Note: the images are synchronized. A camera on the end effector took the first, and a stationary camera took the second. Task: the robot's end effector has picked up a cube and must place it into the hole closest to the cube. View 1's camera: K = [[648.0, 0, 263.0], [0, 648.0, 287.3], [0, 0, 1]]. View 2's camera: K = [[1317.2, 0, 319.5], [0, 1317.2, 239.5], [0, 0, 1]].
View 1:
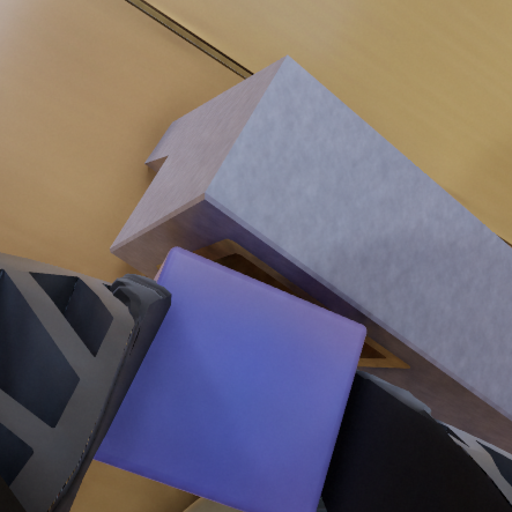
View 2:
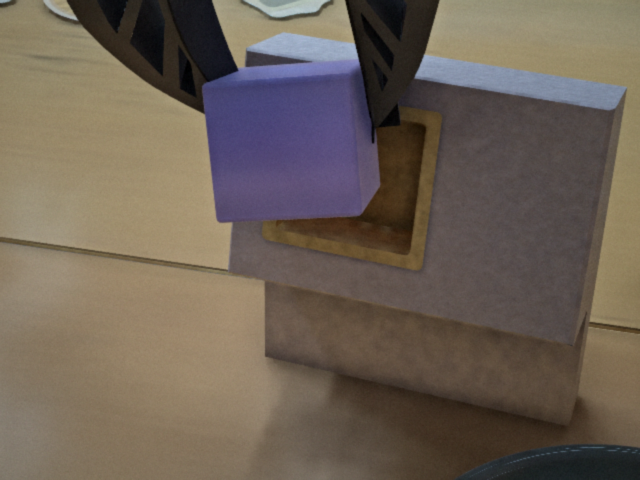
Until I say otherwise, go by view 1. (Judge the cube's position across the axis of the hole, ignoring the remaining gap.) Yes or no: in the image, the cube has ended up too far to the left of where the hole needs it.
Yes
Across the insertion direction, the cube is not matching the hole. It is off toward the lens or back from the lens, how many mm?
Toward the lens, 13.5 mm.
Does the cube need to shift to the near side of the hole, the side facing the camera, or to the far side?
far
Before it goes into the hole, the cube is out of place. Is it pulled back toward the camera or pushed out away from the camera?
Pulled back
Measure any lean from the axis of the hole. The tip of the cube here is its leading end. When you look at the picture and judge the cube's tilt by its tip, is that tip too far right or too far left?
The tip is too far left.
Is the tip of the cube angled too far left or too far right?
Too far left
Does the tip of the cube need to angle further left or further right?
Further right
